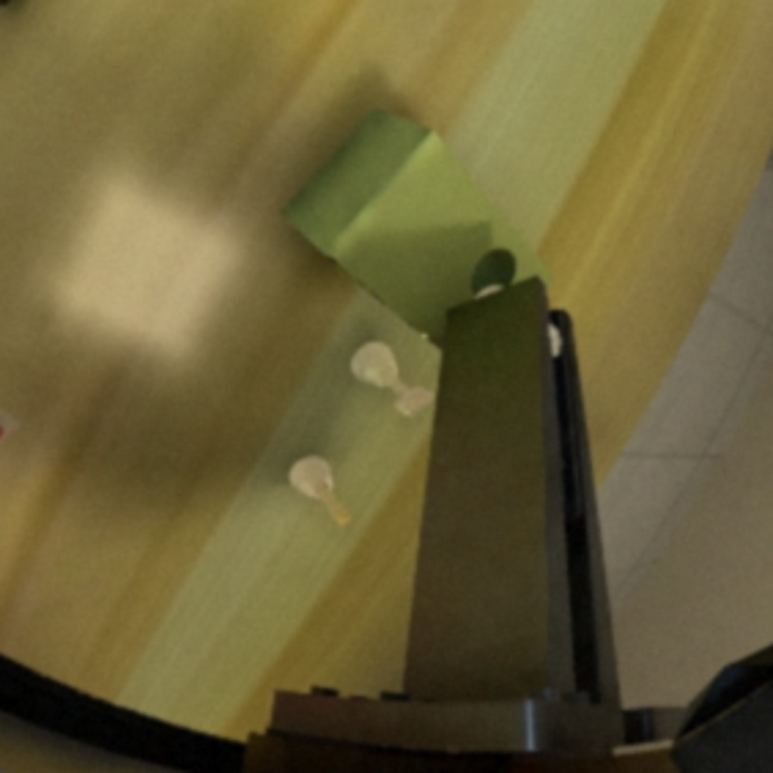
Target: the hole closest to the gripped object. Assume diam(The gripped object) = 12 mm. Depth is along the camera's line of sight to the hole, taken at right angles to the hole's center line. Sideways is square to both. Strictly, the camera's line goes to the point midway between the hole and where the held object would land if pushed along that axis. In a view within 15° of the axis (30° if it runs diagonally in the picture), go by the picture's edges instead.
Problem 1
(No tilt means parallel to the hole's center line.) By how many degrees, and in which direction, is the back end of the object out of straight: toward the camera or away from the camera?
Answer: 8°, toward the camera
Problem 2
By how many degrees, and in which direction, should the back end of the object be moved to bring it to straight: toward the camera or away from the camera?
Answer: 8°, away from the camera
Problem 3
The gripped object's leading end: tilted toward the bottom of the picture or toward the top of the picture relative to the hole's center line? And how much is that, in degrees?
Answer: 0°
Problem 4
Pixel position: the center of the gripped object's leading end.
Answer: (490, 308)
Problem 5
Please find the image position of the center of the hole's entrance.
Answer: (494, 274)
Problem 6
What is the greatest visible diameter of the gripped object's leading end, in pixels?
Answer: 50 px
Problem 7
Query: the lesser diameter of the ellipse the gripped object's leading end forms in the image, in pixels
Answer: 38 px
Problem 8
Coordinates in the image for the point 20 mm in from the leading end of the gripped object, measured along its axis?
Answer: (542, 340)
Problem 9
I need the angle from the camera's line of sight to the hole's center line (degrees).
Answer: 47°
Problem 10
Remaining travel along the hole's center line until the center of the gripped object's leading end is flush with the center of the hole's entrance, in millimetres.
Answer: 3.4 mm
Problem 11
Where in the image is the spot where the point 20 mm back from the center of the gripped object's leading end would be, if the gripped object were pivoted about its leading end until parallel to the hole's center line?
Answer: (549, 344)
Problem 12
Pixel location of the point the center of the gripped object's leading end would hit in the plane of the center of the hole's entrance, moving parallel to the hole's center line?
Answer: (481, 303)
